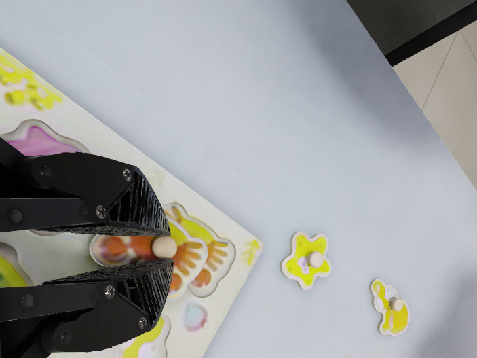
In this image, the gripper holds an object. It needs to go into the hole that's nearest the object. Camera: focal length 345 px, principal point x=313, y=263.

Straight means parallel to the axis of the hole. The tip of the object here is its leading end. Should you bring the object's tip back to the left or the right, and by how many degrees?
The right, 6.8°
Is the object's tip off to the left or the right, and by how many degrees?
The left, 6.8°
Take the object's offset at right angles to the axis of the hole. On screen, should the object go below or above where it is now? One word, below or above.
below
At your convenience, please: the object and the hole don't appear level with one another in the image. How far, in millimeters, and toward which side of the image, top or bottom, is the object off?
Toward the top, 1 mm
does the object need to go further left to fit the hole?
no
